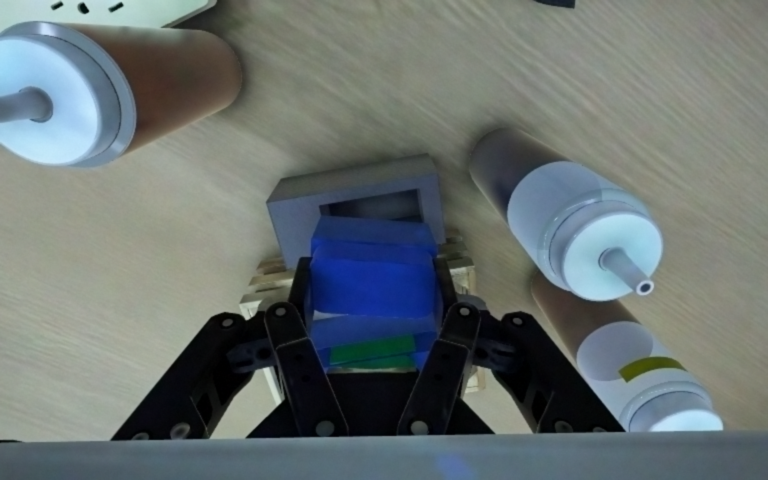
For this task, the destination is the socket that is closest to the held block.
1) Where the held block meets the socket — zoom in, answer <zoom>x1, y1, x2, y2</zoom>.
<zoom>250, 170, 480, 400</zoom>
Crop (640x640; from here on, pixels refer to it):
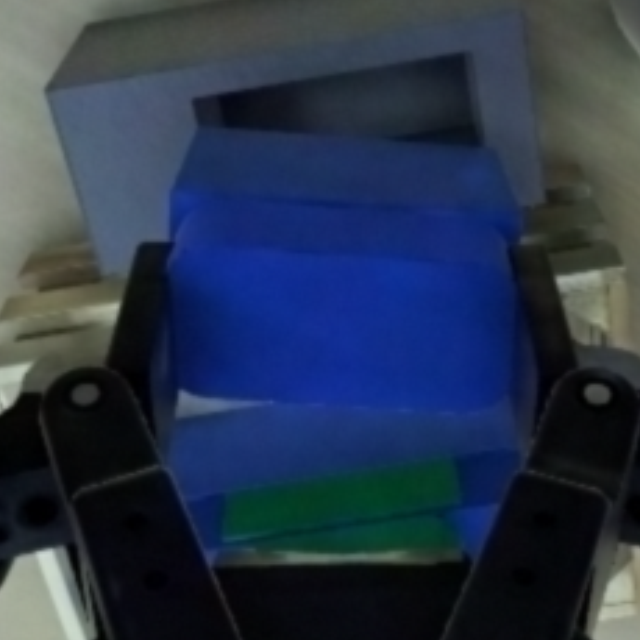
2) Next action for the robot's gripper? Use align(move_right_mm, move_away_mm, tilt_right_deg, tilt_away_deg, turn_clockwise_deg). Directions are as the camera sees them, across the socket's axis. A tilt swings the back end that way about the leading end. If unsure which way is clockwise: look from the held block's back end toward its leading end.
align(0.5, -5.2, 1, 5, -15)
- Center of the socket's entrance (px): (343, 139)
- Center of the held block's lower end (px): (342, 206)
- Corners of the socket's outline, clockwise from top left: (190, 98), (472, 50), (490, 179), (222, 223)
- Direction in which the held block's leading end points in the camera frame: [-0.02, -0.35, 0.94]
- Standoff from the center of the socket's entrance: 24.3 mm
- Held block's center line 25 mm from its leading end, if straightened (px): (343, 264)
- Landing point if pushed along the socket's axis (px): (341, 160)
